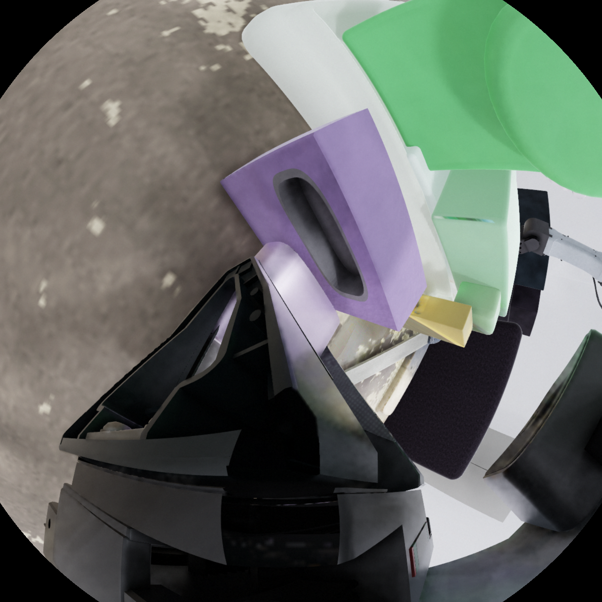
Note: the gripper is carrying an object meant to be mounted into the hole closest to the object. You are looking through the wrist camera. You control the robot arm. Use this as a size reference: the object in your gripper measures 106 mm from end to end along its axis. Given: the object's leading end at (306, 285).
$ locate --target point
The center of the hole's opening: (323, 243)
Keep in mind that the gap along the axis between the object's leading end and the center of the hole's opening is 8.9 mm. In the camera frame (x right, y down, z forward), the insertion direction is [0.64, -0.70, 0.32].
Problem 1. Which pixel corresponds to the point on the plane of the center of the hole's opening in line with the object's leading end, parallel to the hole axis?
(319, 272)

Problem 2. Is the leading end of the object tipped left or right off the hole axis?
left

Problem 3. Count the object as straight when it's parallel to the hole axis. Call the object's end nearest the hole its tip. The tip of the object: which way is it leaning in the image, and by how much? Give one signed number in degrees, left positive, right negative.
7°

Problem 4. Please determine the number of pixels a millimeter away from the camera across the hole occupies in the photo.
1.3

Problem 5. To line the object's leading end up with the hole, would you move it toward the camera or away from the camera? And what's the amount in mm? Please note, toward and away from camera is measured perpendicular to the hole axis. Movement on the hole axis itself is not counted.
toward, 21.7 mm

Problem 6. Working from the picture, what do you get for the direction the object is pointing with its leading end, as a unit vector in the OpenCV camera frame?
[0.52, -0.75, 0.42]

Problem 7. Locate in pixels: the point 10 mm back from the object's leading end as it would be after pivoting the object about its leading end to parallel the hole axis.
(292, 301)

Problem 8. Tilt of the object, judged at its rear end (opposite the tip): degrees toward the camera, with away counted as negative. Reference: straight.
7°

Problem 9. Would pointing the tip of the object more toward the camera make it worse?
No
